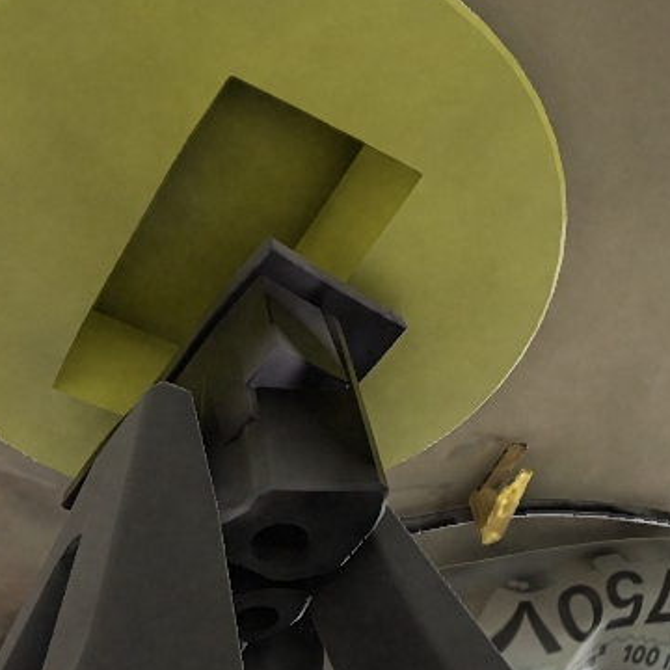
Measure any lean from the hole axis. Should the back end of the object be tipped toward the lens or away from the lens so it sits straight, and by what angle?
Away from the lens, 8°
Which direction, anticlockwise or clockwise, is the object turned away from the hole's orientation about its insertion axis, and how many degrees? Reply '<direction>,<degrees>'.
clockwise,7
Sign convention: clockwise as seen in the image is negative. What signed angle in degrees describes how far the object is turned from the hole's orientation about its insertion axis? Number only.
-7
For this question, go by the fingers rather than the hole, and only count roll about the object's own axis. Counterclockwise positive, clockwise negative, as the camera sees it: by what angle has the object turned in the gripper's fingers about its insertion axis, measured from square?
-7°
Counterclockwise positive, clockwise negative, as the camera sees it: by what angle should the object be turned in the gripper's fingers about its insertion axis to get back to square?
7°
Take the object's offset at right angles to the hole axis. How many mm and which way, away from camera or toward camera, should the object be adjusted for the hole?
14 mm toward the camera.
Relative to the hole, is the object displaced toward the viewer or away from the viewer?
Away from the viewer
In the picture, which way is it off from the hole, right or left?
right
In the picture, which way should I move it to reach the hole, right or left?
left
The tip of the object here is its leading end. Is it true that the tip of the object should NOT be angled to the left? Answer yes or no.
yes
